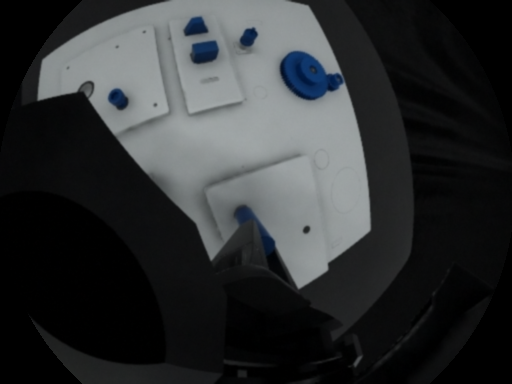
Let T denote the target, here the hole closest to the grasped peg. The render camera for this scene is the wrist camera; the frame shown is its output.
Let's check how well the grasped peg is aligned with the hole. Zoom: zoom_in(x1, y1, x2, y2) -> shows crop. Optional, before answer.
zoom_in(170, 170, 270, 270)
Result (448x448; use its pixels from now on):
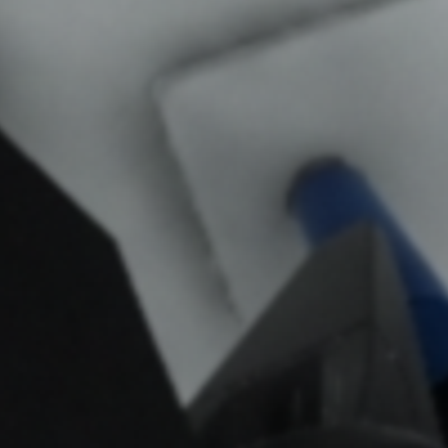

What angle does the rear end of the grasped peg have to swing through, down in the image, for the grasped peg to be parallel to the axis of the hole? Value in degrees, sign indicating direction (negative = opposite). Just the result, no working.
-10

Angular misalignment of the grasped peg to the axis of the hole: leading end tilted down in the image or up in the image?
Up

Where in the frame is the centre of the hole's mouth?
(329, 198)

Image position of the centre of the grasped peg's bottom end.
(332, 202)

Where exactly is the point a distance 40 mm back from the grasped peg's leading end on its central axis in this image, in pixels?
(399, 312)

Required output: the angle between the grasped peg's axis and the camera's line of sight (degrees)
28°

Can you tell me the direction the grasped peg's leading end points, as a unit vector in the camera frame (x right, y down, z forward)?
[-0.30, -0.29, 0.91]

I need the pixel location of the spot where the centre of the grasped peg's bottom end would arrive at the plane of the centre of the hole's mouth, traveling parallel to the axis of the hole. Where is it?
(327, 198)

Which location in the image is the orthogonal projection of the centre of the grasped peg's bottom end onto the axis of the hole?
(334, 202)
